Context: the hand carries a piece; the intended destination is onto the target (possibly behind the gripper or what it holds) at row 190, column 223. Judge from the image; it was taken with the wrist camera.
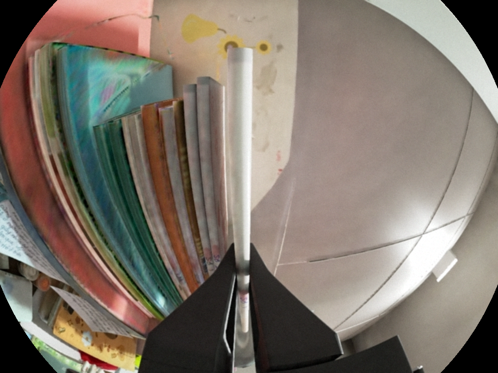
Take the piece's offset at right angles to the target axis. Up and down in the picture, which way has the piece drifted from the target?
Down
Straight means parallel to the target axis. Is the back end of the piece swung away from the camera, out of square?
No
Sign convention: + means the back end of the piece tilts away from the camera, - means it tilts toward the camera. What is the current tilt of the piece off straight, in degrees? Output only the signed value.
-3
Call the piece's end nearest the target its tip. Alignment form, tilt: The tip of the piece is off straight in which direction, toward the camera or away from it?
The tip is off straight by 3° away from the camera.
